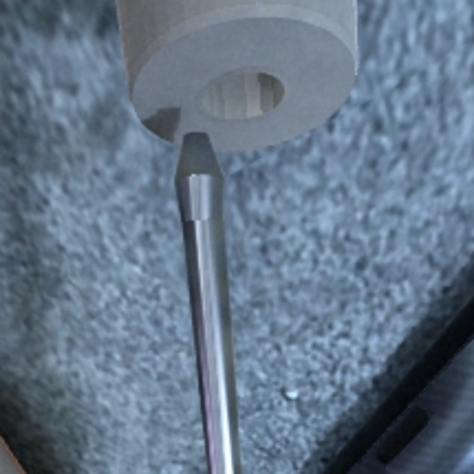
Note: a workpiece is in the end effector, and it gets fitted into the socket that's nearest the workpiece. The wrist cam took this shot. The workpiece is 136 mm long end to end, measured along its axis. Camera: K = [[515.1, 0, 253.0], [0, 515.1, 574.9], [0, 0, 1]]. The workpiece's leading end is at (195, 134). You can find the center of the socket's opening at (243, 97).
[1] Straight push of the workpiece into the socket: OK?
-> No. Tilt the workpiece's back end 11° to the near side, pivoting on its leading end. Move the workpiece 4.3 mm right and 2.0 mm to the far side. Then guide it straight in.
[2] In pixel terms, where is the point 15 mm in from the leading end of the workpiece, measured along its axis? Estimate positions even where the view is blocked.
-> (215, 334)
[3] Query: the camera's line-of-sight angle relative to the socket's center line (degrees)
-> 65
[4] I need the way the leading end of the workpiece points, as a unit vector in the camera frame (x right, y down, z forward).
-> [-0.07, -0.87, -0.49]
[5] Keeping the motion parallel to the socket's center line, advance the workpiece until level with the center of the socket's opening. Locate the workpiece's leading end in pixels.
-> (190, 90)
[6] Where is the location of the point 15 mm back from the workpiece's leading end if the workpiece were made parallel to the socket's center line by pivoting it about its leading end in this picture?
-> (217, 333)
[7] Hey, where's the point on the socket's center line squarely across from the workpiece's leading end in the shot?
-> (247, 140)
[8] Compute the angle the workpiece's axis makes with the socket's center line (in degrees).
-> 11
